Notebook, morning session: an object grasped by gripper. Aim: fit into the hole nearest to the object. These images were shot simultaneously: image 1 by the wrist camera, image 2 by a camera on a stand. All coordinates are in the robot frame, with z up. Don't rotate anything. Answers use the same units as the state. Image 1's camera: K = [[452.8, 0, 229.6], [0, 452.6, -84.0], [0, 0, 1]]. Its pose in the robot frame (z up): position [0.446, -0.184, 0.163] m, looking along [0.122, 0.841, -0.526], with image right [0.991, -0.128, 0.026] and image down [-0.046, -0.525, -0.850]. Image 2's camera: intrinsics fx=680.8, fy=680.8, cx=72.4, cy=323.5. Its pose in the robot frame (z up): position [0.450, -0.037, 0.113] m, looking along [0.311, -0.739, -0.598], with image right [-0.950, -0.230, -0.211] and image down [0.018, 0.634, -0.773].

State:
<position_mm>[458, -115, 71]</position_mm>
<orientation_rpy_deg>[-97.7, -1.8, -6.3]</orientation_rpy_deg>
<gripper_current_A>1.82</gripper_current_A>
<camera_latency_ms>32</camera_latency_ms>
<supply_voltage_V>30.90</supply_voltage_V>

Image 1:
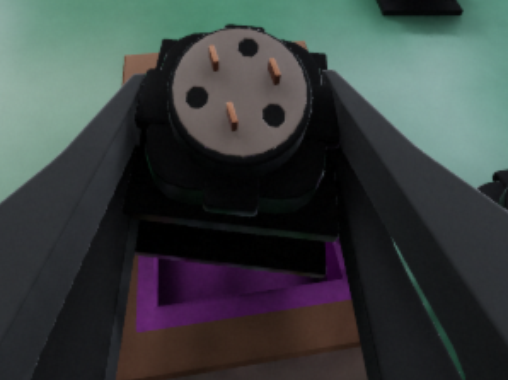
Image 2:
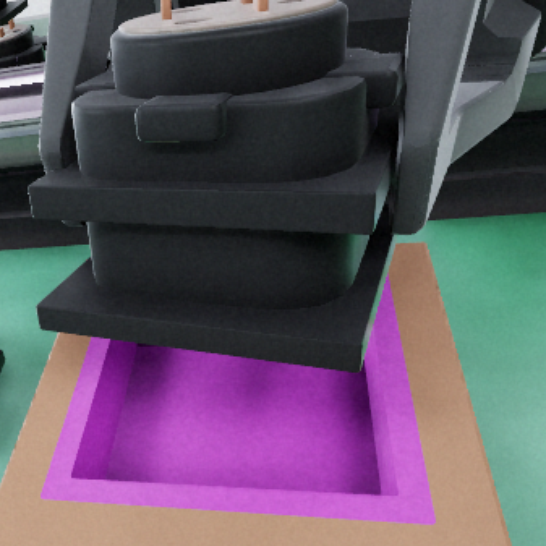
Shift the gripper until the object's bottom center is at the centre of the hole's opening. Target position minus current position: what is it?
[1, 2, -17]
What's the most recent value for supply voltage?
30.90 V
